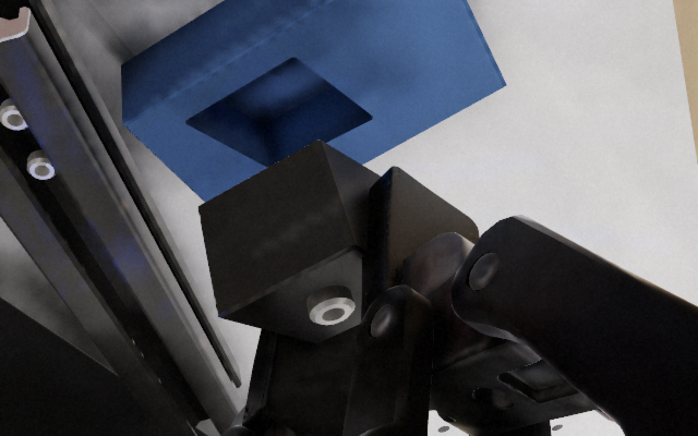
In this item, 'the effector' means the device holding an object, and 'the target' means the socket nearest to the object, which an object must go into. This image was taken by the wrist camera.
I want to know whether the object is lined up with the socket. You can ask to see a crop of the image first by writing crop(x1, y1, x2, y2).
crop(20, 6, 450, 436)
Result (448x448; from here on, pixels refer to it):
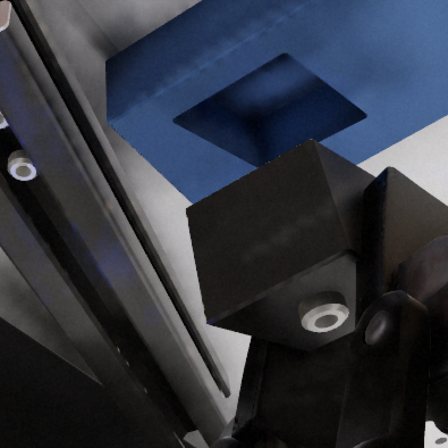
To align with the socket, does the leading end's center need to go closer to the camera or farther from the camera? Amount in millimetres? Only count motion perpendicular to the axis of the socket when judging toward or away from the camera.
0.8 mm farther
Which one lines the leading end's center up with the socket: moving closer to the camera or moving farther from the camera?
farther
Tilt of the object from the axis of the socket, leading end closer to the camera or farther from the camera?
closer
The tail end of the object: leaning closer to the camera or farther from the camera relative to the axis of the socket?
farther
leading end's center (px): [293, 197]
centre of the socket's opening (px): [272, 118]
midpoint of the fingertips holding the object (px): [366, 259]
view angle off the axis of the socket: 39°
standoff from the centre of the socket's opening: 24.6 mm
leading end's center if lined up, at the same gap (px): [293, 200]
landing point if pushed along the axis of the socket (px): [272, 115]
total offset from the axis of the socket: 0.8 mm
